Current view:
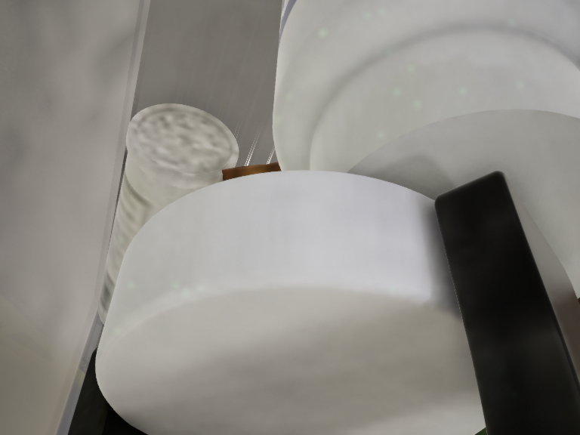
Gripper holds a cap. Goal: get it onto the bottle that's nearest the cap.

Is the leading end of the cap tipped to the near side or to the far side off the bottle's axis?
Near side
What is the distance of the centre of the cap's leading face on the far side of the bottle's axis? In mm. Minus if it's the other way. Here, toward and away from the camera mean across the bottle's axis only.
+2.4
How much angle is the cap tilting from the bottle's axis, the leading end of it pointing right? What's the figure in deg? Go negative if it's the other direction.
+1
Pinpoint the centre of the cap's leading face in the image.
(305, 302)
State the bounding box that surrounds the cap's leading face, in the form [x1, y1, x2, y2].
[120, 167, 493, 386]
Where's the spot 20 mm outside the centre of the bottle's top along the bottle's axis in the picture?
(513, 392)
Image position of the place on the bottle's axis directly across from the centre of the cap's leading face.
(479, 271)
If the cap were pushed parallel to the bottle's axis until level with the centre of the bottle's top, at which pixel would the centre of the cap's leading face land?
(305, 277)
